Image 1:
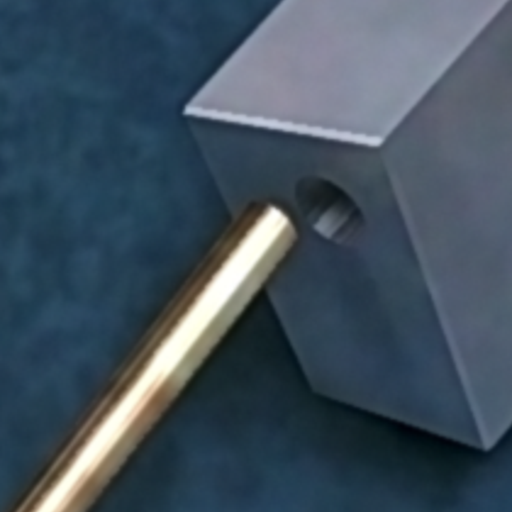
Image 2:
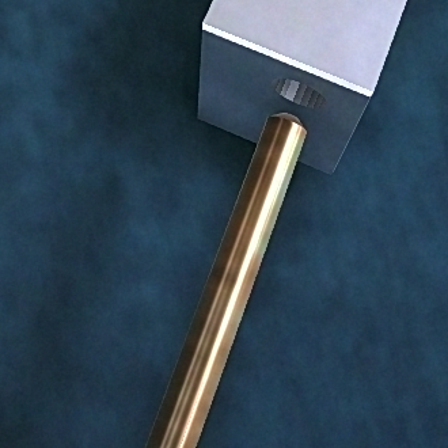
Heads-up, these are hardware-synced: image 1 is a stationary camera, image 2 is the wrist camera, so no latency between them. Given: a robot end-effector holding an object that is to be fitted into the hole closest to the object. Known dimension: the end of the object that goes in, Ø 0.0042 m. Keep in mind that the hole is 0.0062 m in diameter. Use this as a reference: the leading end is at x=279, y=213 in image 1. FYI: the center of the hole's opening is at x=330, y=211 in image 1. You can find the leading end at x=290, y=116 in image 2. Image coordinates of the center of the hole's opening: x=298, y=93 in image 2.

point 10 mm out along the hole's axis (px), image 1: x=239, y=314
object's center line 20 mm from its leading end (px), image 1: x=102, y=442
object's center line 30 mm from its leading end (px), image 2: x=180, y=420
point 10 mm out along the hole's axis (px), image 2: x=264, y=179
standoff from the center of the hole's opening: 3.9 mm
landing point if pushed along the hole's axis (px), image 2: x=303, y=82
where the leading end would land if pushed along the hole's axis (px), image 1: x=316, y=172
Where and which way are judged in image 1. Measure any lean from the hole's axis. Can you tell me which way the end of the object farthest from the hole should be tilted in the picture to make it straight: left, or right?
Left
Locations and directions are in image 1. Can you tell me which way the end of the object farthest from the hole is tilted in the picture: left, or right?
Right
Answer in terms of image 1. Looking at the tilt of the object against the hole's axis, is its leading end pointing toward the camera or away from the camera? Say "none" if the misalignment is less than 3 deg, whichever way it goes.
none
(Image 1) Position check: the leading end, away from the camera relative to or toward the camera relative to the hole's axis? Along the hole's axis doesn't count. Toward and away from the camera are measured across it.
toward
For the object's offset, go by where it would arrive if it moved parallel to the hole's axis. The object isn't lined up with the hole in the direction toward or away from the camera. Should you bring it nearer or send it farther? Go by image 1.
Farther
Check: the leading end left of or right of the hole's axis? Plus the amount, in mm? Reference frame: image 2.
0.0 mm
